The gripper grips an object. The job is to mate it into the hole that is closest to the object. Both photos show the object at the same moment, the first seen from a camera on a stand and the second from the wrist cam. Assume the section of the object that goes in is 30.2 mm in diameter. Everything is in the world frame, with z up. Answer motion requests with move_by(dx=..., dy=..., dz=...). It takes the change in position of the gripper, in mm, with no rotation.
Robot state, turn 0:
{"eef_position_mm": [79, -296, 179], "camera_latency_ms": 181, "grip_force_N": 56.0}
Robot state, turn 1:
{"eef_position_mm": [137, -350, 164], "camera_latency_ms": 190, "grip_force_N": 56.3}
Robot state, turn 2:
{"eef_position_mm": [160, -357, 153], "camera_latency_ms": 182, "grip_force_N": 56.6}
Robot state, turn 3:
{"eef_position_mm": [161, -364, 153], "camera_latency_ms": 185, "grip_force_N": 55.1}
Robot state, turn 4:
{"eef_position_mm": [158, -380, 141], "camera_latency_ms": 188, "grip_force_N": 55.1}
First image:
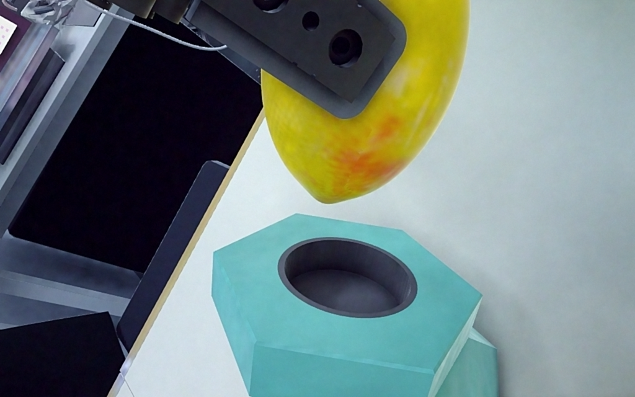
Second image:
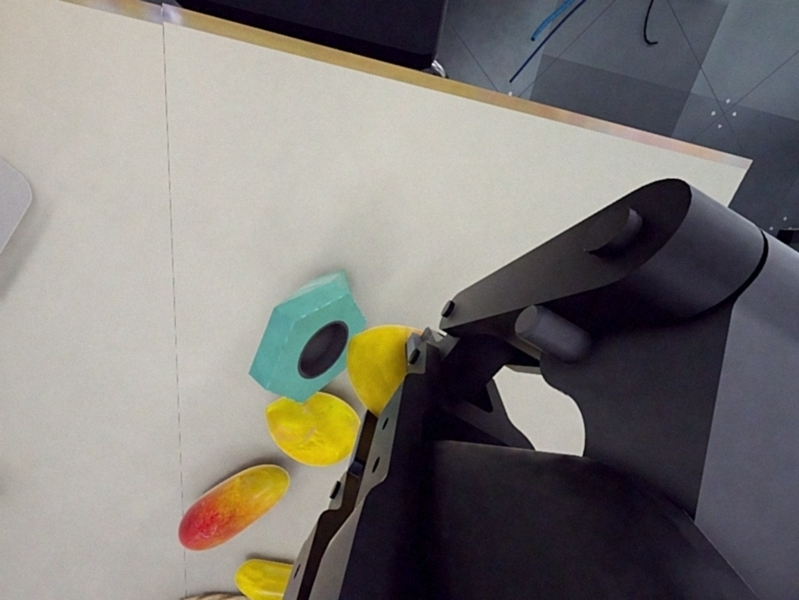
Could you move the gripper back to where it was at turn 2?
move_by(dx=2, dy=23, dz=12)

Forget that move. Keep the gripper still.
move_by(dx=0, dy=0, dz=0)
